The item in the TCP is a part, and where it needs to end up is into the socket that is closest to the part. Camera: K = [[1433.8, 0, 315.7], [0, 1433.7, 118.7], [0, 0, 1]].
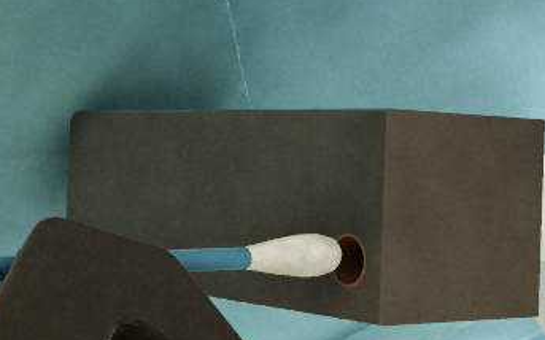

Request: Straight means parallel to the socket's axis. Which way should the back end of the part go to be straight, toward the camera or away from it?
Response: Away from the camera, by 7.1°.
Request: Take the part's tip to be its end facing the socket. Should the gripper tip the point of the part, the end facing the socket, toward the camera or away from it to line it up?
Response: Toward the camera
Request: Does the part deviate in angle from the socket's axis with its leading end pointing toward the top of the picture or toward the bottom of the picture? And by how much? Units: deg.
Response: 1.0° up
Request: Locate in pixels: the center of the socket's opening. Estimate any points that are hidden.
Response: [347, 260]
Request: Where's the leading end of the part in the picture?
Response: [336, 254]
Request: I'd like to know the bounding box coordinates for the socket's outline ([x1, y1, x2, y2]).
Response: [332, 236, 363, 284]
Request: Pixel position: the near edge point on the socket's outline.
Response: [363, 260]
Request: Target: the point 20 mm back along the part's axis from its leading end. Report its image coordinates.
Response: [206, 259]
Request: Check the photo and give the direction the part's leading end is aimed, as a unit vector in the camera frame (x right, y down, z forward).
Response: [0.68, 0.04, 0.73]
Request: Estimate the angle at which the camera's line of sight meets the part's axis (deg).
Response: 42.4
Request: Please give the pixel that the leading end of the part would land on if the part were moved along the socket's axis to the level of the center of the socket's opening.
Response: [347, 253]
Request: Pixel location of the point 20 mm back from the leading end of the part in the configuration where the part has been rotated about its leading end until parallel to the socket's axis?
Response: [191, 256]
